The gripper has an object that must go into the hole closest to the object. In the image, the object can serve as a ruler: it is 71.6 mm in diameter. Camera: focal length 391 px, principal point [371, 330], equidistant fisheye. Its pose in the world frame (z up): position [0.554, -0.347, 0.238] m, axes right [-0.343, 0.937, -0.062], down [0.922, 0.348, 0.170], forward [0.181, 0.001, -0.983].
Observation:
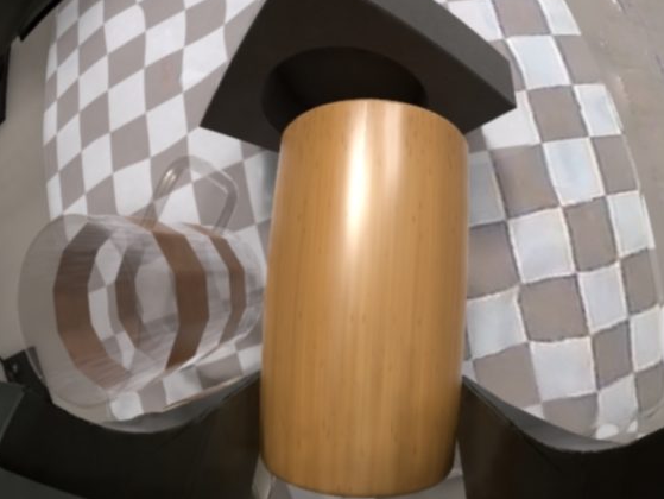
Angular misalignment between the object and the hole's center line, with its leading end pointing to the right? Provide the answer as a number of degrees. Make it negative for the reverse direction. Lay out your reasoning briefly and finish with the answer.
Leading end at [375, 146]
50 mm back along its center line: [367, 271]
If it were straight, that would be at [363, 265]
The difference has a component of 5.9 px to the right
At about 2.85 px/mm, that's 5.9 / 2.85 = 2.1 mm
Its tail end leans asin(2.1 / 50) = 2° that way, so its leading end points to the left
Answer: -2
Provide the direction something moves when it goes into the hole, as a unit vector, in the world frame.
[-0.90, -0.27, -0.34]
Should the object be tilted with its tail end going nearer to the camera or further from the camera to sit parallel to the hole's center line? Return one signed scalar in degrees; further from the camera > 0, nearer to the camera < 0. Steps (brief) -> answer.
If it were straight, the object would be seen about 53° from end-on
It's seen about 63° from end-on
Its tail end leans 63 - 53 = 10° further from the camera, so its leading end points nearer to the camera
Answer: -10
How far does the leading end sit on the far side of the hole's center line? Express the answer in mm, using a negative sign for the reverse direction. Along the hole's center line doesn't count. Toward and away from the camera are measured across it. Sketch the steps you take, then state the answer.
Leading end at [375, 146], hole at [344, 109]
Gap along the axis ≈ 22.6 mm
Pushed straight in, it lands at [379, 105]
Its miss has a component of 8.6 px nearer to the camera
Scale that way ≈ 1.52 px/mm
Offset = 8.6 / 1.52 = 5.7 mm
Answer: -5.7
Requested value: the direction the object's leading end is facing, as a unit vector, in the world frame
[-0.94, -0.29, -0.17]
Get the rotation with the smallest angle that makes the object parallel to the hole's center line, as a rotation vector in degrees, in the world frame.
[3, -10, -1]
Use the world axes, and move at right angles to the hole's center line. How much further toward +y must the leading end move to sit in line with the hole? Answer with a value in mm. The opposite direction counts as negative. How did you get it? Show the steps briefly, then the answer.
Move to the right ≈ -14.4 mm, along [-0.23, 0.96, -0.14]
Move further from the camera ≈ 5.7 mm, along [0.36, -0.04, -0.93]
y: -14.4 × 0.96 + 5.7 × -0.04 = -14.1 mm
Answer: -14.1
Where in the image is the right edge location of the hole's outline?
[427, 121]
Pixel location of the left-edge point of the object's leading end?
[283, 141]
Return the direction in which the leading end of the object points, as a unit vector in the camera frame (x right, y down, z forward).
[0.06, -1.00, 0.00]
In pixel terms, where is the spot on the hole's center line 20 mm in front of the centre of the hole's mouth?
[338, 145]
